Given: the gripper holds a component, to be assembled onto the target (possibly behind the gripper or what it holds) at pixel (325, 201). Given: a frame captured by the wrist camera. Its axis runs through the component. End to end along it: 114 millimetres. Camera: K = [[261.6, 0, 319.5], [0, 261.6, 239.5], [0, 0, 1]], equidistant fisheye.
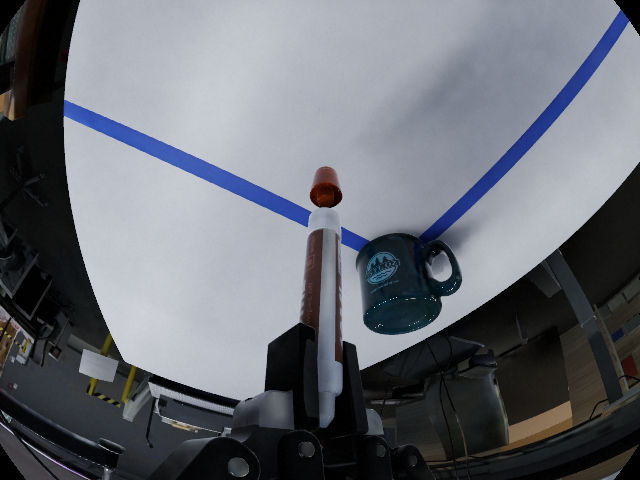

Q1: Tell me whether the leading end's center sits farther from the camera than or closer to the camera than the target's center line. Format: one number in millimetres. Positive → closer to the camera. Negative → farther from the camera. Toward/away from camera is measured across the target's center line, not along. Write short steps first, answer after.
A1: Leading end at [324, 219], target at [325, 201]
Gap along the axis ≈ 5.9 mm
Pushed straight on, it lands at [324, 213]
Its miss has a component of 11.6 px farther from the camera
Scale that way ≈ 1.42 px/mm
Offset = 11.6 / 1.42 = 8.2 mm
Answer: -8.2
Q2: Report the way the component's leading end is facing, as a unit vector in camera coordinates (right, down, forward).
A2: [0.04, -0.70, 0.71]
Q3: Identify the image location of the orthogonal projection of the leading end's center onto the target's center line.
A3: [325, 207]
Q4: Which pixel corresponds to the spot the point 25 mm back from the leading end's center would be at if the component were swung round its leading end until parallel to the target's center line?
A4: [324, 252]
